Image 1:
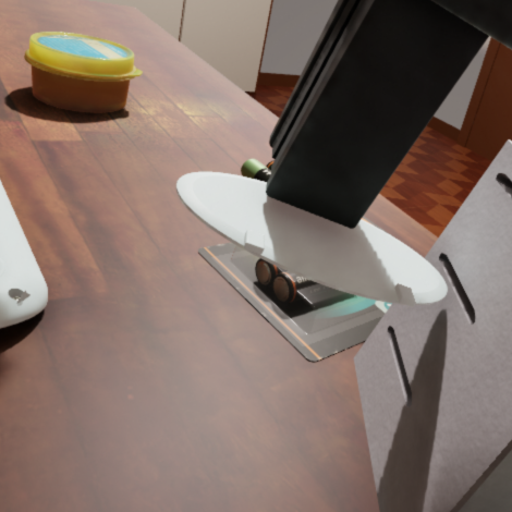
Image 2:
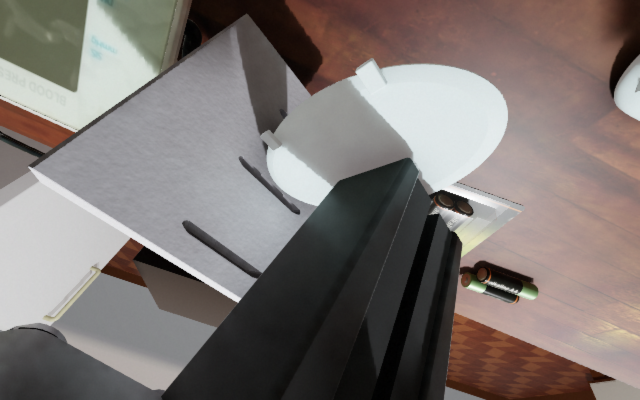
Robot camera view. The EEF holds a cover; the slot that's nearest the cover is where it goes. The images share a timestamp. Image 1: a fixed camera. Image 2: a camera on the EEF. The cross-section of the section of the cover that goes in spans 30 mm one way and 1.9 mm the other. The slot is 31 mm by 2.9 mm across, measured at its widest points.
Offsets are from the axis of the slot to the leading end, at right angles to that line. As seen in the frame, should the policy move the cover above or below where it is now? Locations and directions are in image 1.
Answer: Above

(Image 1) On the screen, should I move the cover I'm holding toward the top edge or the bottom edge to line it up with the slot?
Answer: top

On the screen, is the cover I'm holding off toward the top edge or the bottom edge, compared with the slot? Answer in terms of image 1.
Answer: bottom

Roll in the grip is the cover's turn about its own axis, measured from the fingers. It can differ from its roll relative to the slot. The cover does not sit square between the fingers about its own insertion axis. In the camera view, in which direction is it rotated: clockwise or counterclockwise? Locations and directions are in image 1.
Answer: Counterclockwise

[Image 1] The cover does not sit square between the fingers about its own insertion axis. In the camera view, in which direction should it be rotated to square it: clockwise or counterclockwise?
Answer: Clockwise

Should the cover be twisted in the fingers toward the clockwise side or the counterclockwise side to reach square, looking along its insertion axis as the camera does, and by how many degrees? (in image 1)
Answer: the clockwise side, 6 degrees

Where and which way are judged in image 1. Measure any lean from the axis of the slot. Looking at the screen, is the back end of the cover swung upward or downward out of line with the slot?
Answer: downward

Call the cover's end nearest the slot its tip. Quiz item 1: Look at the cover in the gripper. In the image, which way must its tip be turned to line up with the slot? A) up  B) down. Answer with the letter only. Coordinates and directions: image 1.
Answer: B

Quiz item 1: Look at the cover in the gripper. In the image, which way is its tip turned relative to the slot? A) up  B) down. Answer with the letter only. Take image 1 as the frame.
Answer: A

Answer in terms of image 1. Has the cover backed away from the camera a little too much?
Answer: Yes
